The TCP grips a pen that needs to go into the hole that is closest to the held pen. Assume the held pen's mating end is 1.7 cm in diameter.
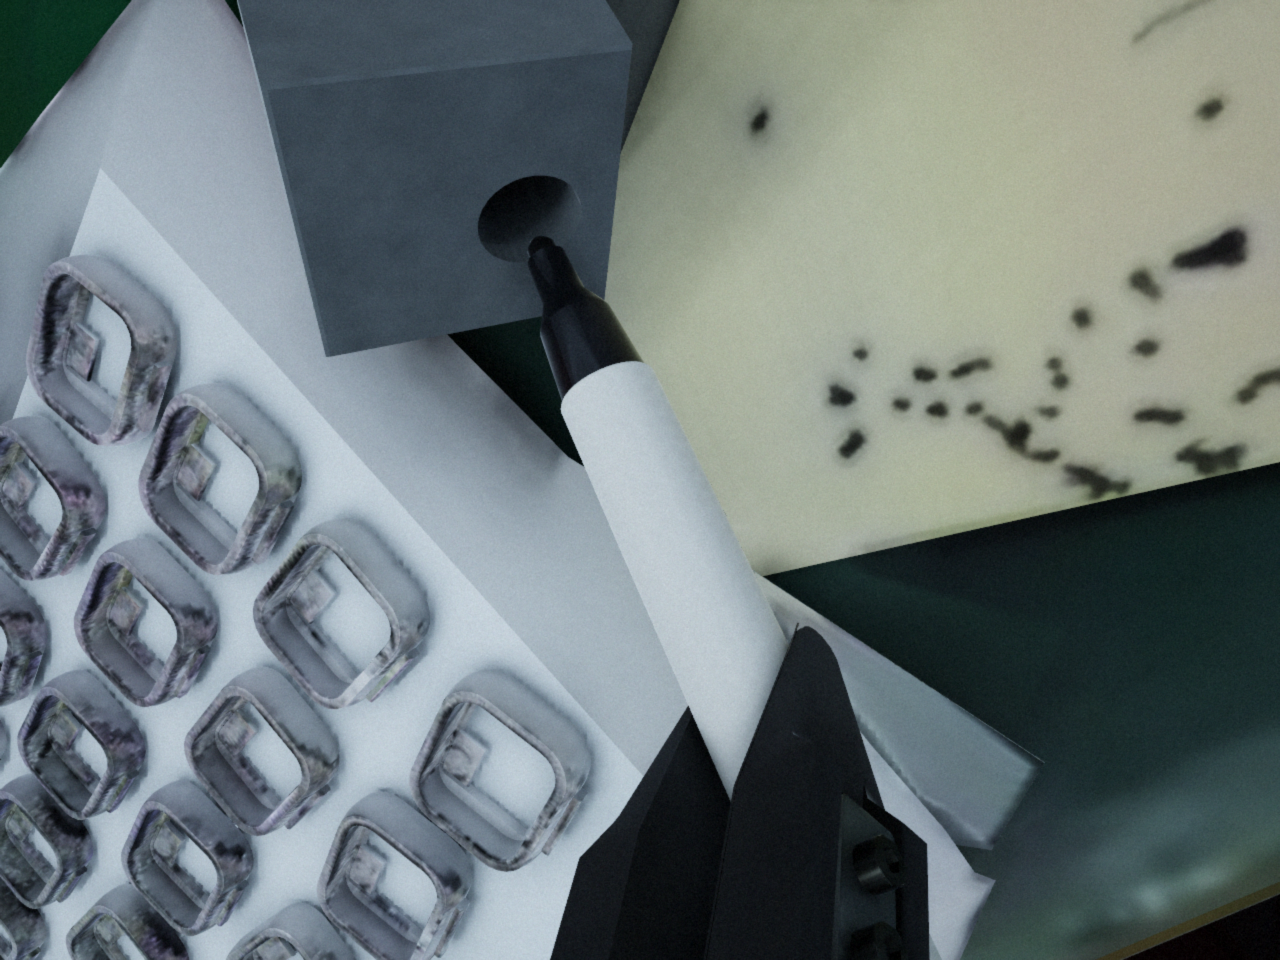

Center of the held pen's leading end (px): (537,238)
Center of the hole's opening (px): (530,220)
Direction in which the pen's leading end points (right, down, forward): [-0.39, -0.86, 0.33]
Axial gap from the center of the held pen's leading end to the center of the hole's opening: 0.1 cm
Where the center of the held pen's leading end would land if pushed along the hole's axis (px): (535,235)

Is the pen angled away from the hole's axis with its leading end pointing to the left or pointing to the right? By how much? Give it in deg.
0 degrees

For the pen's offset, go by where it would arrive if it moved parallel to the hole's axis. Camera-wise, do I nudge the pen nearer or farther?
nearer

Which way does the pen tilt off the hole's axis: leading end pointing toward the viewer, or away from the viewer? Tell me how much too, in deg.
Toward, 11 degrees

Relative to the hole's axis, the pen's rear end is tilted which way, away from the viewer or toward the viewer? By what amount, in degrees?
Away, 11 degrees
